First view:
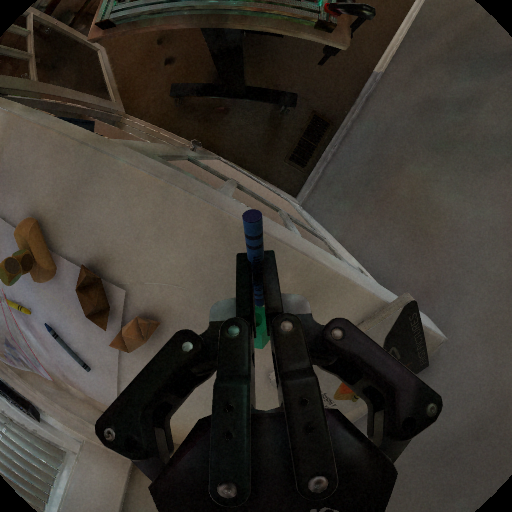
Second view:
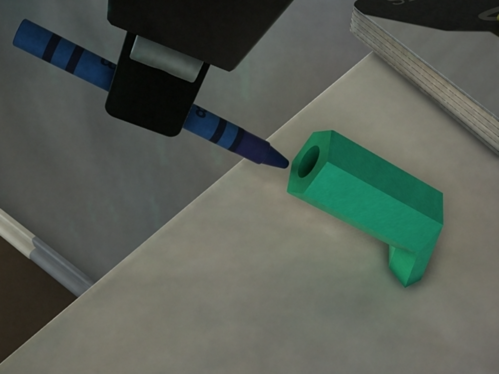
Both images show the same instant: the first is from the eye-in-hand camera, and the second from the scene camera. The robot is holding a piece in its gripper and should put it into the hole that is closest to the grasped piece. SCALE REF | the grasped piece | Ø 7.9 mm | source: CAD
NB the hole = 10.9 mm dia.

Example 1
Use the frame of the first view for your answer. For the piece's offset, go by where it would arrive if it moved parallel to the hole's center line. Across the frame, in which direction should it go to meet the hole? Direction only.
left

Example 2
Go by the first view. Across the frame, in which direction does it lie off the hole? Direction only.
right

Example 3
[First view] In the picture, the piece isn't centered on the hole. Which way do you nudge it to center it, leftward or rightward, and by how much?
Leftward, 4.8 mm

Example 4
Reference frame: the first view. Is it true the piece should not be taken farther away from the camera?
Yes

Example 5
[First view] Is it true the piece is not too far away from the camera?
No

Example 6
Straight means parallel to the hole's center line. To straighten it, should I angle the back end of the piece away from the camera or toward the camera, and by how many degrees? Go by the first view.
Toward the camera, 2 degrees
